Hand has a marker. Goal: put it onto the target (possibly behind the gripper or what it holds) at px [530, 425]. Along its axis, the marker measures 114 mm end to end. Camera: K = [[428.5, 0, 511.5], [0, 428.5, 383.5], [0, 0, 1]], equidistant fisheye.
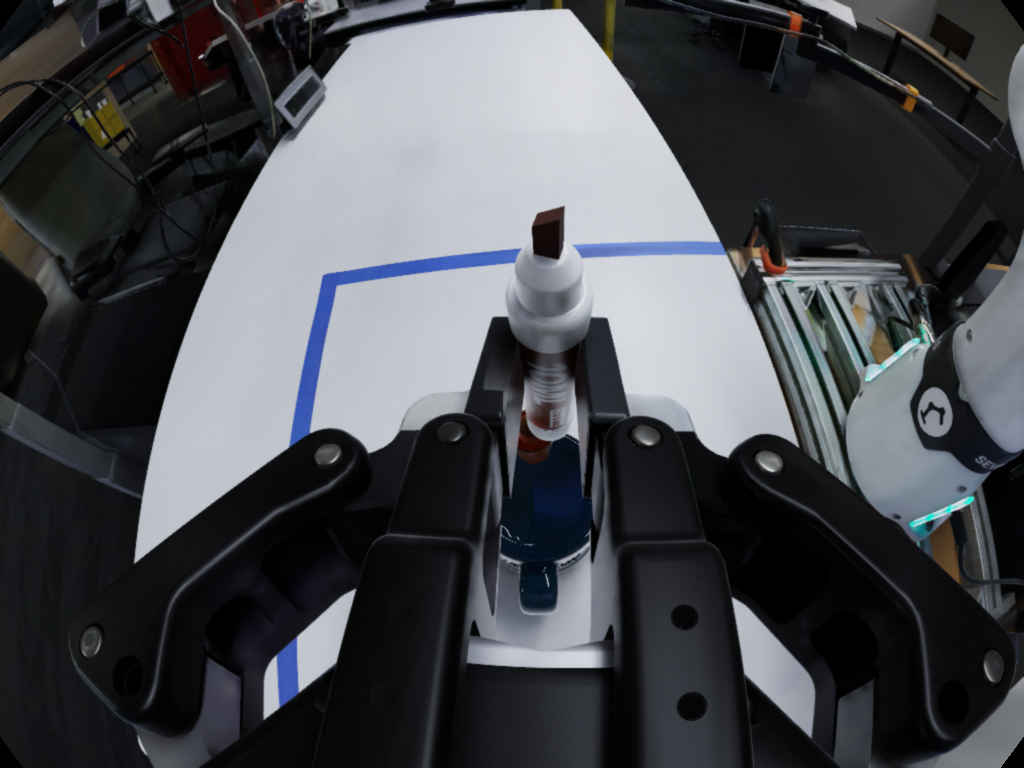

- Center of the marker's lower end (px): (549, 419)
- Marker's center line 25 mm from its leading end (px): (549, 399)
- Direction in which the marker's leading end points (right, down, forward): [0.08, 0.35, 0.93]
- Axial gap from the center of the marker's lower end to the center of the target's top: 1 mm
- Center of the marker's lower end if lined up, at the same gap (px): (530, 424)
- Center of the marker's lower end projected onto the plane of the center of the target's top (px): (549, 420)
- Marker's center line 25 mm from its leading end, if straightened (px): (549, 390)
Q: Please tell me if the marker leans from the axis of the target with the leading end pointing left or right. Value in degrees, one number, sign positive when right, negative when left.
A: 0
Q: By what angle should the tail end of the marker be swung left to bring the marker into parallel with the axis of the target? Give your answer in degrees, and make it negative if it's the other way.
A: 0
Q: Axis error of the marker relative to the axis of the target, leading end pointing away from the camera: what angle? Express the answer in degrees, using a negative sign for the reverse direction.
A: 7
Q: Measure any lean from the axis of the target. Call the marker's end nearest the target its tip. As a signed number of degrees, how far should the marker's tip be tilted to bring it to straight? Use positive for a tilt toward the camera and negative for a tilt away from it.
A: +7°
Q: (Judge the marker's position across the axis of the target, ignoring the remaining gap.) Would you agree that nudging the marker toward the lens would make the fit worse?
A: No
